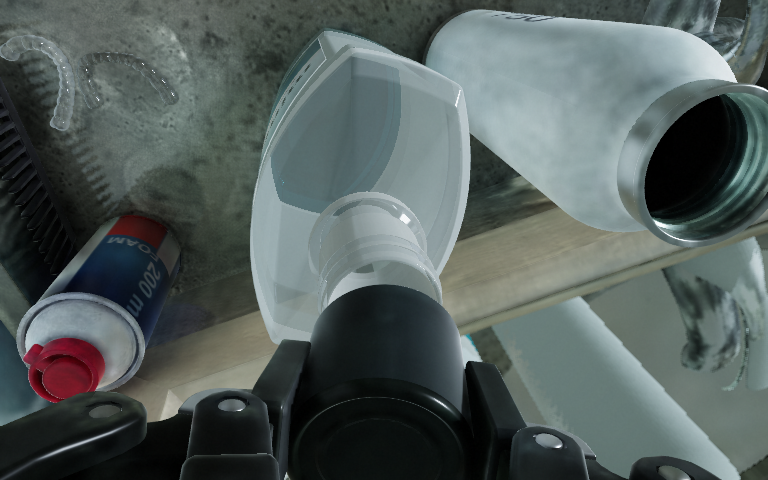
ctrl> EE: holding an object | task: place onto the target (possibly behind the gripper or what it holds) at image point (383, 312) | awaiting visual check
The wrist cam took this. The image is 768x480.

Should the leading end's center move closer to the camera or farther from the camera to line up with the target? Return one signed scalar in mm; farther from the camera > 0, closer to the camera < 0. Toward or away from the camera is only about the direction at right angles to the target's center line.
-8
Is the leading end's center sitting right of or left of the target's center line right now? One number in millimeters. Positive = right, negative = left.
-2
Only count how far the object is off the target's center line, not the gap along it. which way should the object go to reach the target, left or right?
right
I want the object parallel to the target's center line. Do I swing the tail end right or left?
right
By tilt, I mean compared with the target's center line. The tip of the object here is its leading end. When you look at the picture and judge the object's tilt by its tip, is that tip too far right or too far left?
The tip is too far right.
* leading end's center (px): (385, 348)
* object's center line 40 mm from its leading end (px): (378, 460)
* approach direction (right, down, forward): [-0.14, -0.41, 0.90]
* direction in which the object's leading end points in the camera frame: [0.04, -0.41, 0.91]
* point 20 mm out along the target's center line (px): (394, 354)
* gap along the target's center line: 6 mm
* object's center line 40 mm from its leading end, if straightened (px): (413, 459)
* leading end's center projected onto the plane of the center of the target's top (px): (382, 335)
